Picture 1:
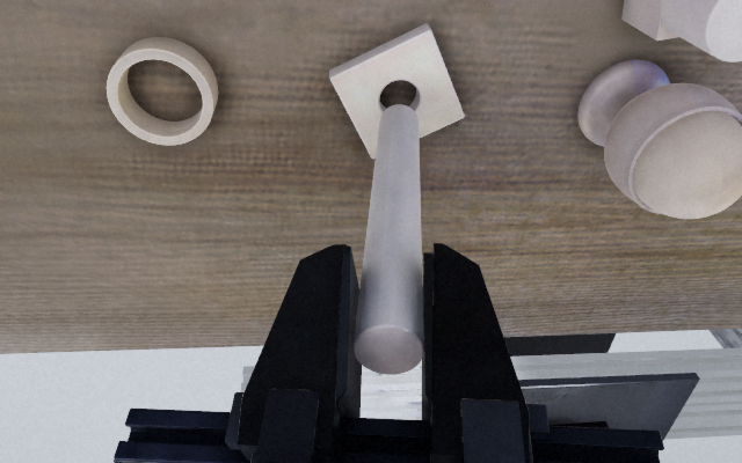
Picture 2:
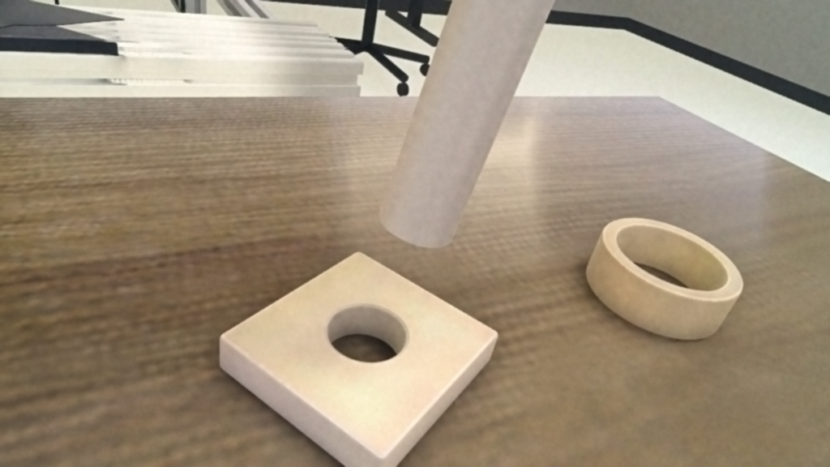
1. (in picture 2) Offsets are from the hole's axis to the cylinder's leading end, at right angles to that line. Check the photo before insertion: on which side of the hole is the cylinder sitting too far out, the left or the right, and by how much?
The right, 5 mm
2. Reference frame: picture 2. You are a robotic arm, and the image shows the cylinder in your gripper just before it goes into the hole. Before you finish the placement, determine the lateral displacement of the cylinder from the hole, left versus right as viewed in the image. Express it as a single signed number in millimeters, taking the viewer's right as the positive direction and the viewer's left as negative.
+5 mm
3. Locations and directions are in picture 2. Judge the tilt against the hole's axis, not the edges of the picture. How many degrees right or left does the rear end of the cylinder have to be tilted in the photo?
8° left.
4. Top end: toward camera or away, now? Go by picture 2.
away
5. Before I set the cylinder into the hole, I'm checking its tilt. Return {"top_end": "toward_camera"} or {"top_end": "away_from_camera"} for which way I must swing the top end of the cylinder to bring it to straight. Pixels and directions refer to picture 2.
{"top_end": "toward_camera"}
